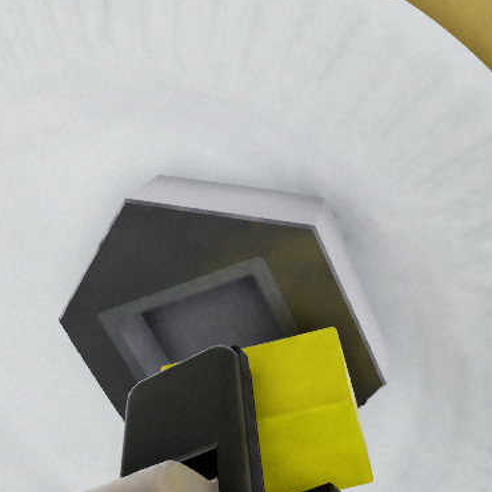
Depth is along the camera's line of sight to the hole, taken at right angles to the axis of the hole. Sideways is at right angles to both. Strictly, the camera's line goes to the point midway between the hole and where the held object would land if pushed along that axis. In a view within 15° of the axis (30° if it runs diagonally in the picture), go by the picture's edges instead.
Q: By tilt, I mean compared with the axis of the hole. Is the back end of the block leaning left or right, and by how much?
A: Right, 18°

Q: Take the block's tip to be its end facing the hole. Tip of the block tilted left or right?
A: Left

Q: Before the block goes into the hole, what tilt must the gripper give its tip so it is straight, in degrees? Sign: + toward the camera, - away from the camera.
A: -6°

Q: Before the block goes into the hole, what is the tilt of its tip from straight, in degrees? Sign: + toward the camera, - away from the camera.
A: +6°

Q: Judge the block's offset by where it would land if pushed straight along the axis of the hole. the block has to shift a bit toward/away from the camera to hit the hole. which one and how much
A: away, 6 mm

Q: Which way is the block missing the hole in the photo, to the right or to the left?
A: It's missing it to the right.

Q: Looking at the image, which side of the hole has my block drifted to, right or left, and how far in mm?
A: Right, 13 mm

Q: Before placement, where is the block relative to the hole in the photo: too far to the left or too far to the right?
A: It's too far to the right.

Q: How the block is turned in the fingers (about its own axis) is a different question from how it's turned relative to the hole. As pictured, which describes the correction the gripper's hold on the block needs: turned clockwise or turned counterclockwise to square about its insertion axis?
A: It needs to be turned counterclockwise.

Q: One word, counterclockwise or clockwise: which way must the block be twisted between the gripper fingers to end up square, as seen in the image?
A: counterclockwise

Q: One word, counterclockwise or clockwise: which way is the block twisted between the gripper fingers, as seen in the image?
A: clockwise

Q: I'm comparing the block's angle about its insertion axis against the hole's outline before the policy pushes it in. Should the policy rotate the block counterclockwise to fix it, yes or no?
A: Yes.
